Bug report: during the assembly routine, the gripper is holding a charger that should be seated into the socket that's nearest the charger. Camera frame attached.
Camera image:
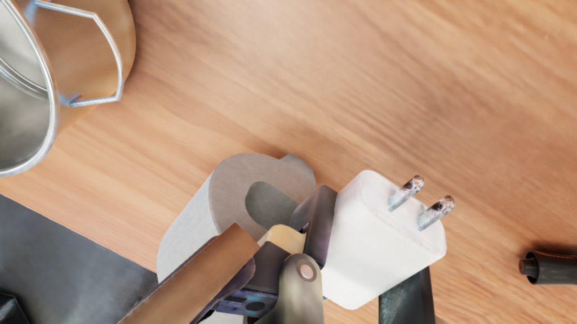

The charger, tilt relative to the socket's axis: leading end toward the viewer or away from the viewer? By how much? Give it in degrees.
away, 5.8°
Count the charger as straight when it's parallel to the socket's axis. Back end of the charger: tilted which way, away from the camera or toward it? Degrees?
Toward the camera, 5.8°
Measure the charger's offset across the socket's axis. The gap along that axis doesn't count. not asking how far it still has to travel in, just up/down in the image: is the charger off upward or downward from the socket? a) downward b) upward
a
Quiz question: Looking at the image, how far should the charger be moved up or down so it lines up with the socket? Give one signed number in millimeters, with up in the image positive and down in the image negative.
+28 mm
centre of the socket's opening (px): [286, 217]
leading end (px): [325, 271]
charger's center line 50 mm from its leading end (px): [410, 206]
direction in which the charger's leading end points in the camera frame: [-0.52, 0.60, 0.61]
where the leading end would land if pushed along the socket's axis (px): [321, 273]
